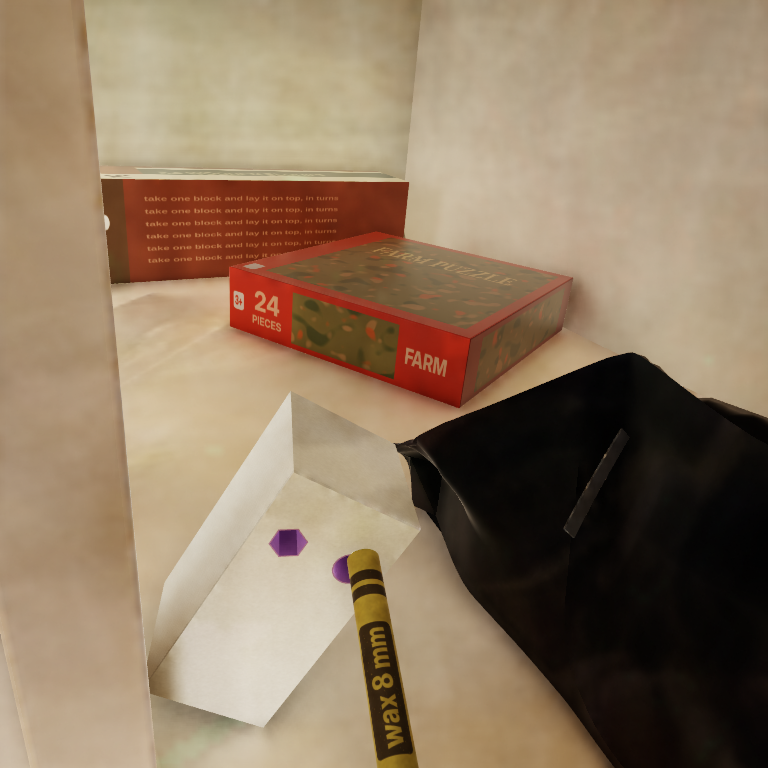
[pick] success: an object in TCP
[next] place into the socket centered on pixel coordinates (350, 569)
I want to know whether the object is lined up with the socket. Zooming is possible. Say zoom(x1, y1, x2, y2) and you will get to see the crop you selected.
zoom(230, 450, 490, 710)
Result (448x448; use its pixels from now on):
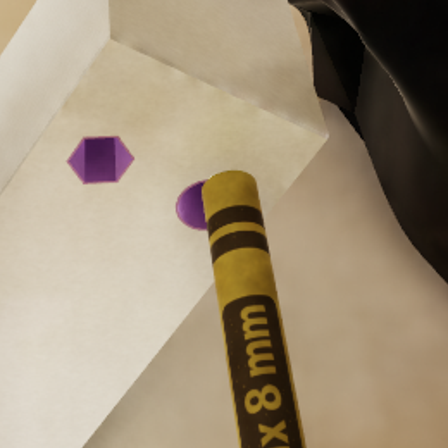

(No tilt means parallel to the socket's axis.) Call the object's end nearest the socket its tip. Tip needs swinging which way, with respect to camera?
Away from the camera.

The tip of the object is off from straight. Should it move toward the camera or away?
away

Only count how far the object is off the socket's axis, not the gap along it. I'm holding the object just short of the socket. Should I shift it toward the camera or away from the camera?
I should shift it away from the camera.

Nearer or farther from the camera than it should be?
nearer

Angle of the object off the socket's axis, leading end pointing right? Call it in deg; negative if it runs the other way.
0

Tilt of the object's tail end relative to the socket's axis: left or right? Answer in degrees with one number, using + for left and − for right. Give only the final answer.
0
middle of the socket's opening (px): (208, 205)
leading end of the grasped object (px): (228, 185)
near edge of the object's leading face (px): (226, 169)
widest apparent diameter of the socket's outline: 61 px
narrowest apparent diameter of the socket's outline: 47 px
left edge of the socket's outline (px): (178, 210)
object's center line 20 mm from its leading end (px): (250, 312)
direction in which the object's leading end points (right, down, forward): [-0.17, -0.65, 0.74]
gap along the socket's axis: 12 mm
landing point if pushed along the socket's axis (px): (219, 132)
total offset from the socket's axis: 15 mm
